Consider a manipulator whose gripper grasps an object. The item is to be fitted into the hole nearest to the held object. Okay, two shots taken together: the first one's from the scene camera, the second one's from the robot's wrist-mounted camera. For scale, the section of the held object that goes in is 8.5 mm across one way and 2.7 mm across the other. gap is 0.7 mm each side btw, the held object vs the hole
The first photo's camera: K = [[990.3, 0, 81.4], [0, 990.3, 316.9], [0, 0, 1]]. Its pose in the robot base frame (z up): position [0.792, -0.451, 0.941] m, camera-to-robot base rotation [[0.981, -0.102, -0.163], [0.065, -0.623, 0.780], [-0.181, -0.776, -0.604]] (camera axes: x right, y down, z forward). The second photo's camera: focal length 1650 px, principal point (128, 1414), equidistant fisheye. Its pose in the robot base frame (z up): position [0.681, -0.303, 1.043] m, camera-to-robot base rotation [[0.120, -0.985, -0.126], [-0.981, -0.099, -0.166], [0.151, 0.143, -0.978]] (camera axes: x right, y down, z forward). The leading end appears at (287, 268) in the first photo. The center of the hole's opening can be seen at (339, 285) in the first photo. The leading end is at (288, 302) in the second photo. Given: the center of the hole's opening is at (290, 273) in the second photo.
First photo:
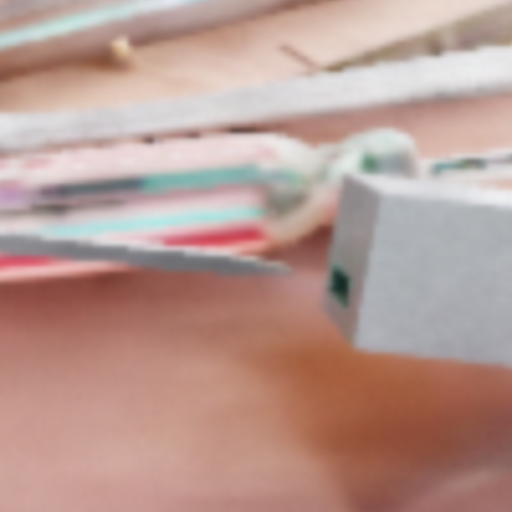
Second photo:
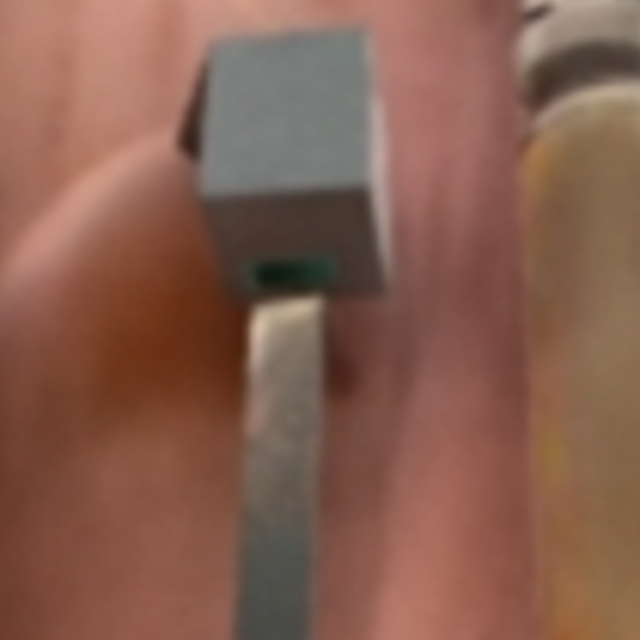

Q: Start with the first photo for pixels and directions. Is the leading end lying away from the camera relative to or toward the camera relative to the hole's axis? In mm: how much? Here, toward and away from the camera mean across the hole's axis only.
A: 0.4 mm toward
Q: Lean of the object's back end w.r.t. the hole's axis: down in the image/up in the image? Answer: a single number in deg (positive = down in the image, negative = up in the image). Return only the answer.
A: +0.9
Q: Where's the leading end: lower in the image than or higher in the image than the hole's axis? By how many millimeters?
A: 1.5 mm higher
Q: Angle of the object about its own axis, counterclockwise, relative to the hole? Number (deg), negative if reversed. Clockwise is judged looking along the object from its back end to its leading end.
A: +6.8
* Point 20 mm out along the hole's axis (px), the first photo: (197, 269)
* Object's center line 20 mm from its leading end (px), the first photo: (144, 255)
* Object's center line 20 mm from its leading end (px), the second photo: (283, 412)
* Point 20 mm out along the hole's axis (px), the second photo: (286, 376)
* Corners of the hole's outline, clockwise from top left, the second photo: (250, 265), (327, 259), (331, 281), (255, 286)
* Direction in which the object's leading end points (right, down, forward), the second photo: [0.07, -0.99, 0.12]
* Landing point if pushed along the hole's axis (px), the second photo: (289, 264)
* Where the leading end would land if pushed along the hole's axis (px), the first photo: (341, 274)
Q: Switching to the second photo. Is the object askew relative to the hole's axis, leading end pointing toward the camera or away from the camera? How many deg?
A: 0.9° toward
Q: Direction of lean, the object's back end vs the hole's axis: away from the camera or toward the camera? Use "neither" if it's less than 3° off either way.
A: neither
